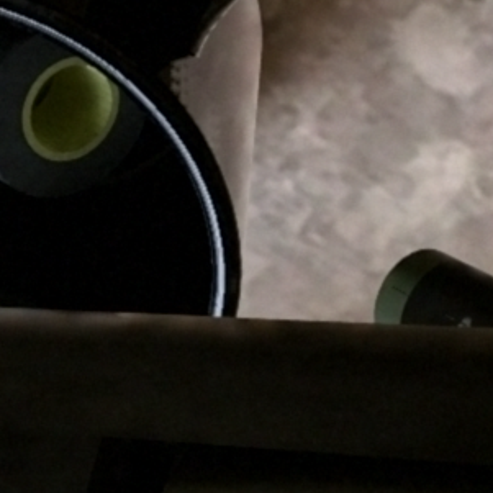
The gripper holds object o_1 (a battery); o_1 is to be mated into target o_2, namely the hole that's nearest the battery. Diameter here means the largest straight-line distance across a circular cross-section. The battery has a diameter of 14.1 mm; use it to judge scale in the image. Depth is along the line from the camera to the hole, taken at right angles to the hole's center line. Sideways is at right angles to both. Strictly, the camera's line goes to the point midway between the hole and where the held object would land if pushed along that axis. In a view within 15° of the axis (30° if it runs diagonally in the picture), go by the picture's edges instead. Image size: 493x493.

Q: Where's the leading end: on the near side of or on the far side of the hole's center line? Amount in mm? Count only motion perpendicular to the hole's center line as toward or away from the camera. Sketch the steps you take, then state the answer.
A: Leading end at (408, 296), hole at (72, 109)
Gap along the axis ≈ 74.5 mm
Pushed straight in, it lands at (87, 117)
Its miss has a component of 17.3 px to the far side
Scale that way ≈ 4.82 px/mm
Offset = 17.3 / 4.82 = 3.6 mm
Final answer: Far side, 3.6 mm
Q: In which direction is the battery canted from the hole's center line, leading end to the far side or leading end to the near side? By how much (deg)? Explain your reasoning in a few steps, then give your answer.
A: If it were straight, the battery would be seen about 56° from end-on
It's seen about 47° from end-on
Its tail end leans 56 - 47 = 9° to the near side, so its leading end points to the far side
Final answer: Far side, 9 degrees
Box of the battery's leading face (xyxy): [366, 245, 448, 347]
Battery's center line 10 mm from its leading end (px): (460, 324)
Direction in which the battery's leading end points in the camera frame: [-0.65, -0.22, 0.73]
